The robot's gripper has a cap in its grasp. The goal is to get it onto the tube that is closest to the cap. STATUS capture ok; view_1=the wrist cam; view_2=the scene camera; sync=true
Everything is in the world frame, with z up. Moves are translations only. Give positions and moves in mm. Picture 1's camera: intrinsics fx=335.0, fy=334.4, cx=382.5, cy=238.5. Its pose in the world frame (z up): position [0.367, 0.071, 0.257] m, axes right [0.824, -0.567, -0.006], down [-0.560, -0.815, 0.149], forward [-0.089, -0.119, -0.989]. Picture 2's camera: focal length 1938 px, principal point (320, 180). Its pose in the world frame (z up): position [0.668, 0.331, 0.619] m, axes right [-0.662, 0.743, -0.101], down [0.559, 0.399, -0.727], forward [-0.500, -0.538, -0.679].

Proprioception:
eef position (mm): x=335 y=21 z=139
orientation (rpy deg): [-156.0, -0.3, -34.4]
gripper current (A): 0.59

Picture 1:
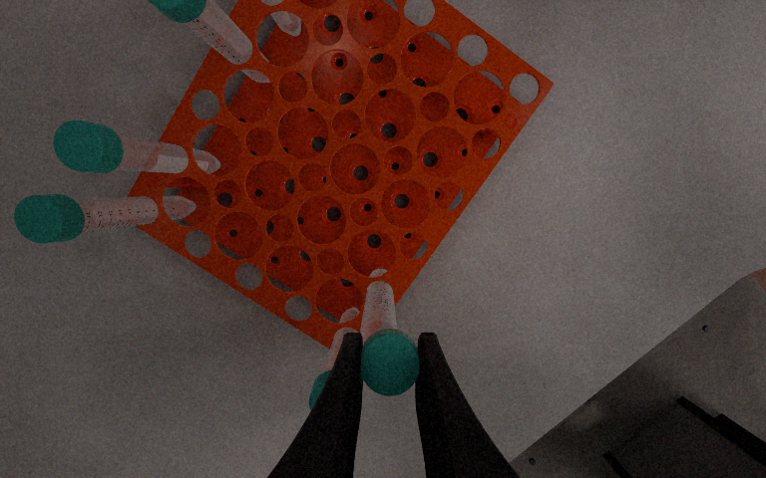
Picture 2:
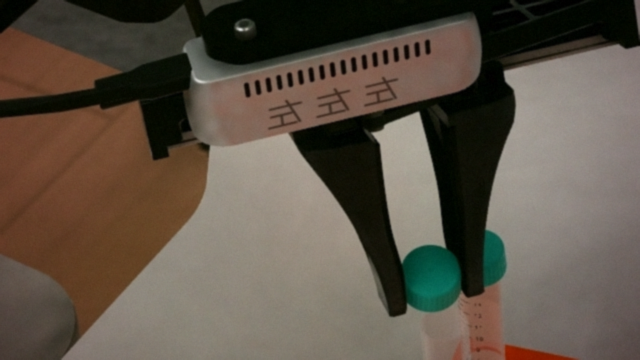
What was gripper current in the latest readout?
0.59 A

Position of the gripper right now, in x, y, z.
x=335 y=21 z=139

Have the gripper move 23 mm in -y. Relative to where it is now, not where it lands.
x=0 y=-23 z=0
